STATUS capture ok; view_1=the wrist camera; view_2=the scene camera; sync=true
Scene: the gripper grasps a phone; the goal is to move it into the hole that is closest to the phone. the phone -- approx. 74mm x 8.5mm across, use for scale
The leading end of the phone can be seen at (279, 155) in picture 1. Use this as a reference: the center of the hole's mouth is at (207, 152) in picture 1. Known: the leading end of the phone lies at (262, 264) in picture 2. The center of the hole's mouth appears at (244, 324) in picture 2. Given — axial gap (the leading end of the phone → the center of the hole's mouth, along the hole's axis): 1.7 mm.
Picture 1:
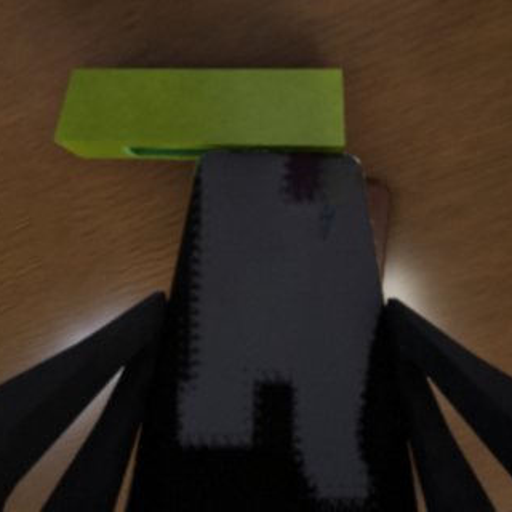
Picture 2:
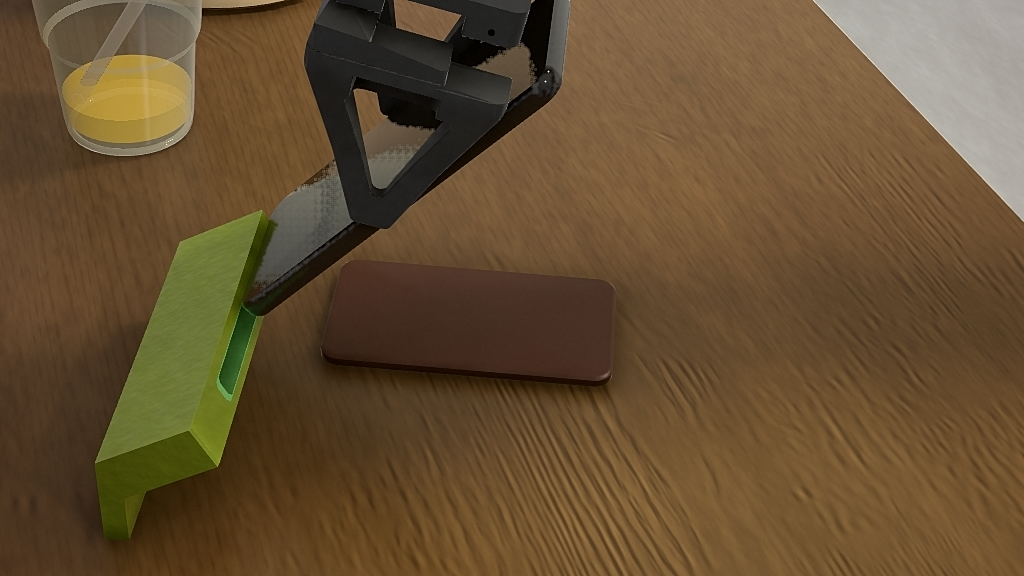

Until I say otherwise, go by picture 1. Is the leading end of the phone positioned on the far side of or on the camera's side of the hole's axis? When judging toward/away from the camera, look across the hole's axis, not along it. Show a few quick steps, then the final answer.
Picture 1: leading end at (279, 155), hole at (207, 152)
Picture 2: leading end at (262, 264), hole at (244, 324)
Let g be the gap along the axis, d the offset away from picture 1's camera, and s the offset to the right in picture 1
s ≈ 33.7 mm
In picture 1 it looks -3.2 mm out along the axis: 0.92 g + 0.39 d - 0.05 s = -3.2
In picture 2 it looks -19.6 mm across the axis (down is positive): 0.93 d - 0.37 s = -19.6
Solving: g = 1.6 mm, d = -7.7 mm
Answer: Camera's side

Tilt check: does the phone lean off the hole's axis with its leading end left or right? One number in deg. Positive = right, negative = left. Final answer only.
1

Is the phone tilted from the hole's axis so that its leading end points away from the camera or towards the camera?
Away

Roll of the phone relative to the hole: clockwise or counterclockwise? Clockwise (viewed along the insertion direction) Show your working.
Across its leading end, its midline runs from (208, 154) to (350, 156)
Matched to the hole, that would run from (209, 155) to (350, 155)
So it's rolled about 2° clockwise
Answer: Clockwise

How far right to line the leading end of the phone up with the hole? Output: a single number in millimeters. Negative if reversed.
-33.7

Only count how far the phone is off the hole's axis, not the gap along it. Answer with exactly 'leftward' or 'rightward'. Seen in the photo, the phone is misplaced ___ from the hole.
rightward
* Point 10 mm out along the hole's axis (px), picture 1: (205, 172)
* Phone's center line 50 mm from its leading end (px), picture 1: (276, 258)
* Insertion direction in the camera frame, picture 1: [0.04, -0.96, 0.29]
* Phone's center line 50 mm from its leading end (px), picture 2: (351, 195)
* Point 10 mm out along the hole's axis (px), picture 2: (267, 316)
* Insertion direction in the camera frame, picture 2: [-0.89, 0.32, 0.32]
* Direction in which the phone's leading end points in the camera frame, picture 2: [-0.74, 0.52, 0.44]
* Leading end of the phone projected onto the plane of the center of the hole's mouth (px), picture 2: (258, 265)
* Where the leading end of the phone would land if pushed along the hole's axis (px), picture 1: (279, 152)

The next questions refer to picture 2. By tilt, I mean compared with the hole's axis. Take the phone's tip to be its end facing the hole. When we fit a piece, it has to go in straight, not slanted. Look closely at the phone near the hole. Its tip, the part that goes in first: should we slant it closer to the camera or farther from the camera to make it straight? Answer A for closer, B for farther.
A
